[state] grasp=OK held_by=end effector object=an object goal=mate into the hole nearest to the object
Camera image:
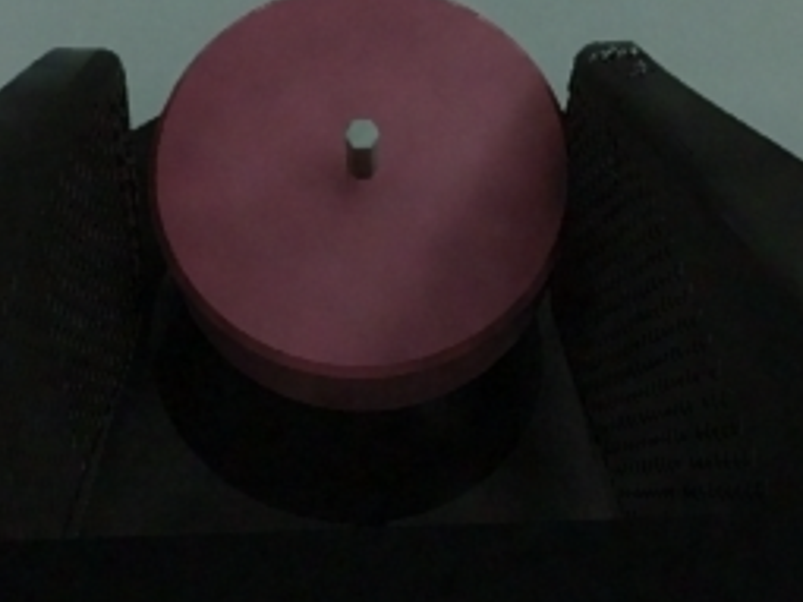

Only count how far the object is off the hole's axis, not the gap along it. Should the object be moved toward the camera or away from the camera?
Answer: toward the camera
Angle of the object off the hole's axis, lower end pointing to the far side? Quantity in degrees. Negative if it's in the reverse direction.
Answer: 16
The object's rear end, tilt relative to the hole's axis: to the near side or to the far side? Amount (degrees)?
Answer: 16° to the near side
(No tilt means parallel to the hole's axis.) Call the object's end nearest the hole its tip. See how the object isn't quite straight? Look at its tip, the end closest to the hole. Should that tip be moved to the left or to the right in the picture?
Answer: Left
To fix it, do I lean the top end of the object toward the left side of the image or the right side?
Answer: Right side
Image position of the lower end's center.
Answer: [364, 220]
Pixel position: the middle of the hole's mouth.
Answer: [349, 335]
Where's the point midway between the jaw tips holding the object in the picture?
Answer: [362, 124]
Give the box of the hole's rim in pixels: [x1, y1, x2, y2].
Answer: [150, 178, 542, 523]
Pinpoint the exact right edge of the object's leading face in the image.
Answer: [556, 253]
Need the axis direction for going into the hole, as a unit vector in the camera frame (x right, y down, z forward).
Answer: [-0.14, 0.60, 0.79]
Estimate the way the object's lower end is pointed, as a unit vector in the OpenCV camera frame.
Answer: [-0.02, 0.38, 0.93]
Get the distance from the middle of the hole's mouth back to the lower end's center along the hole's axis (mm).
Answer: 9
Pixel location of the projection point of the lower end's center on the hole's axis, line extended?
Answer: [360, 285]
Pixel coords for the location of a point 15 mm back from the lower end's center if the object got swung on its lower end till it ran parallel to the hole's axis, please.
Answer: [384, 118]
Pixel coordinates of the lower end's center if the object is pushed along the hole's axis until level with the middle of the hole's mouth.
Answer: [354, 272]
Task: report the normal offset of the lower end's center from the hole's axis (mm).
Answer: 7
